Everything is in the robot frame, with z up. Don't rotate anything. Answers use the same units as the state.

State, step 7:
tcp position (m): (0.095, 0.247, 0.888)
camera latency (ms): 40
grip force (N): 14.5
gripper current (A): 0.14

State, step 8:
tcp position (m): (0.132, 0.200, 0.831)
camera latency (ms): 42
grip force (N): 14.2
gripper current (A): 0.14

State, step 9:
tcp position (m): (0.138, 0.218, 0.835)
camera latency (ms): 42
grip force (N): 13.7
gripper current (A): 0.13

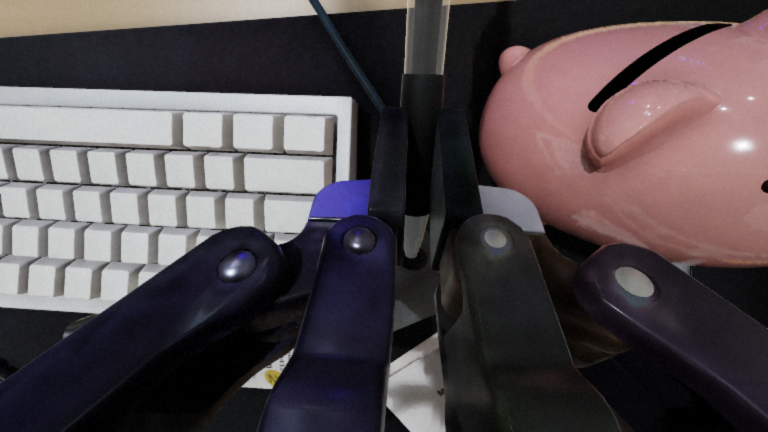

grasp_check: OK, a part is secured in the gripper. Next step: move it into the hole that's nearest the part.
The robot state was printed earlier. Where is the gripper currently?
(0.138, 0.218, 0.835)
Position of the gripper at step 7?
(0.095, 0.247, 0.888)
